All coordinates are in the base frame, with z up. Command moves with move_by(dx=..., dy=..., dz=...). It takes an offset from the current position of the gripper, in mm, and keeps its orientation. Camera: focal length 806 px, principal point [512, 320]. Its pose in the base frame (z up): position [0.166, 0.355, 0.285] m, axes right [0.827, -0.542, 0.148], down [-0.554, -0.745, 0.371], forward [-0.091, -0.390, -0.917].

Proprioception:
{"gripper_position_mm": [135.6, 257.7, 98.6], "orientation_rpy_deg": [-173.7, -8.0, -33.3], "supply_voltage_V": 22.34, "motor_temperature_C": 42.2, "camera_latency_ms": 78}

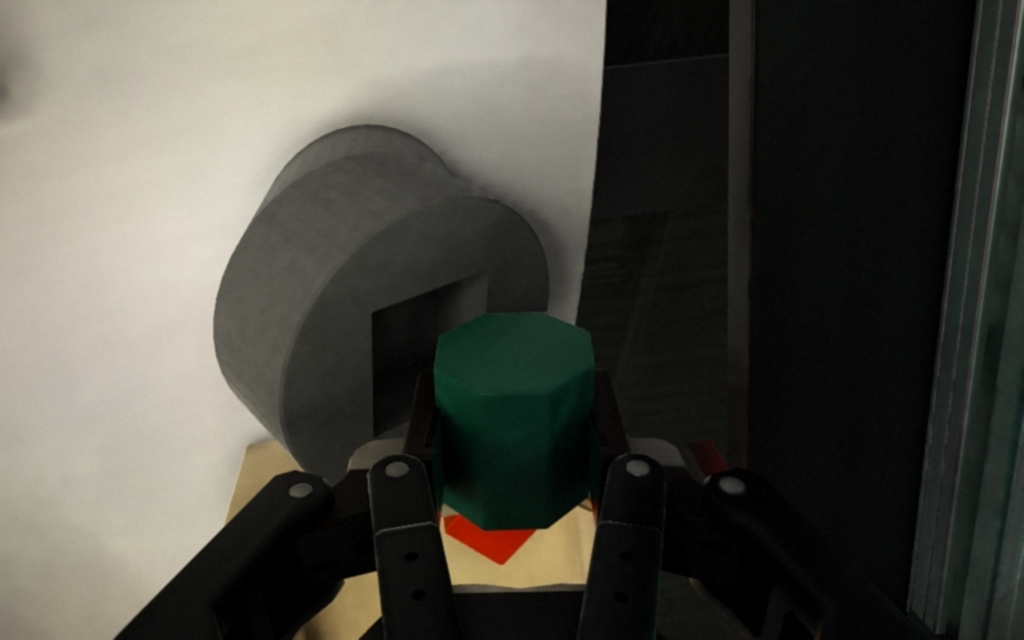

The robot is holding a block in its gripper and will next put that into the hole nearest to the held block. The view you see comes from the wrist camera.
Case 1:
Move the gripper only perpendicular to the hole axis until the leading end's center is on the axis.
move_by(dx=2.4, dy=-2.6, dz=-2.5)
